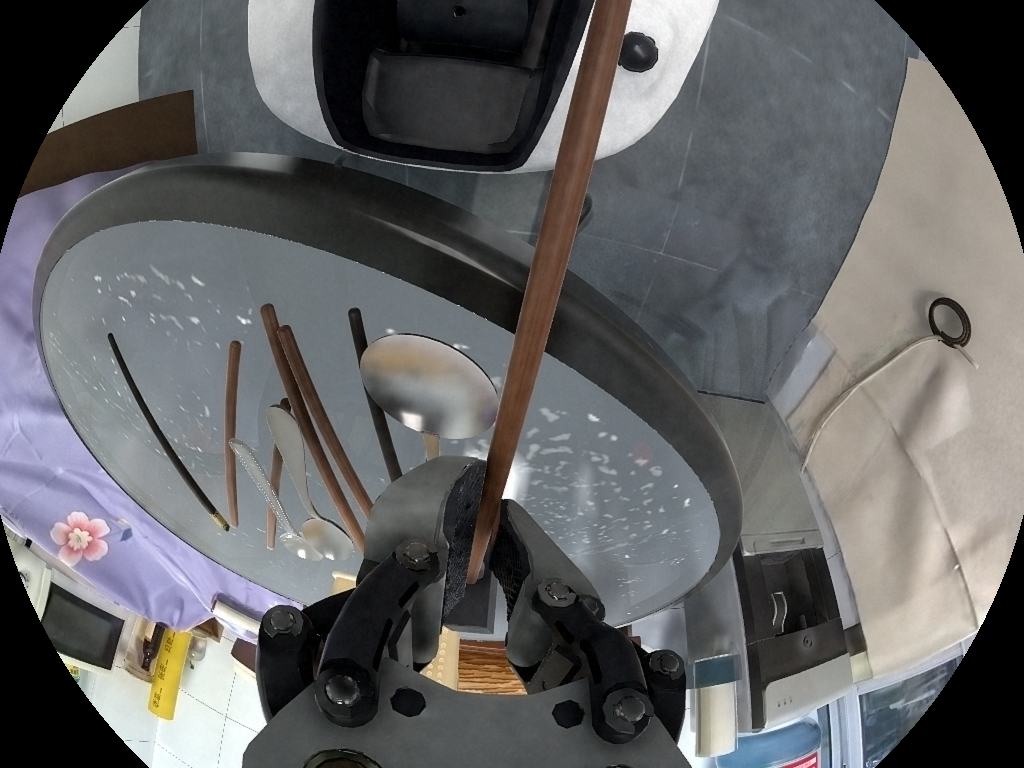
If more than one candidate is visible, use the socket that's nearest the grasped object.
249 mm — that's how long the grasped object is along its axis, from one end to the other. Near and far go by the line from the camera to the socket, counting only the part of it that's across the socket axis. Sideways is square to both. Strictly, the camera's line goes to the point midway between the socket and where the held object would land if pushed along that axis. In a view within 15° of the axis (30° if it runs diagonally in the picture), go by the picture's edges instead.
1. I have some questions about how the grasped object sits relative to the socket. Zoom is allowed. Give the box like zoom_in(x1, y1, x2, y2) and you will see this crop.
zoom_in(420, 530, 520, 630)
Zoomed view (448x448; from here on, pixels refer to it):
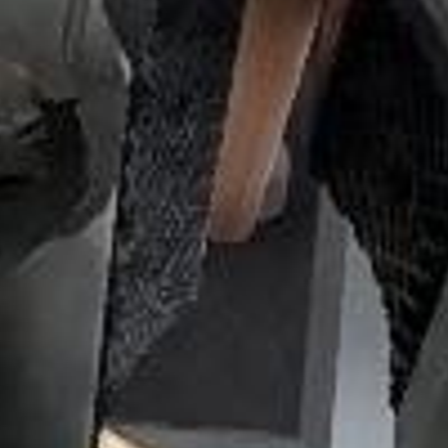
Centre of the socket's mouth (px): (242, 177)
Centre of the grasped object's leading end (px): (219, 212)
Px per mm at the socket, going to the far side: 8.3
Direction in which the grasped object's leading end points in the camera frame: [-0.18, 0.77, 0.61]
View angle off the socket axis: 21°
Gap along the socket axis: 3.6 mm
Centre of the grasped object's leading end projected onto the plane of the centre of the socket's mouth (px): (226, 222)
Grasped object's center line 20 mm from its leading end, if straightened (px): (180, 153)
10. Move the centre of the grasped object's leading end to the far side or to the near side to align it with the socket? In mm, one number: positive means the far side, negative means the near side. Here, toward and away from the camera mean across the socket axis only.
+3.7
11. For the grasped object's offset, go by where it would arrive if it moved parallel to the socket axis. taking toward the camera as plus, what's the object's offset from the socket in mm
+3.7 mm
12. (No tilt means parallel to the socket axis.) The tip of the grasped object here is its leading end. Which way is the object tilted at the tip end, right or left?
Left
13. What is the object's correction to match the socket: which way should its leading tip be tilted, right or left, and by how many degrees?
Right, 16 degrees
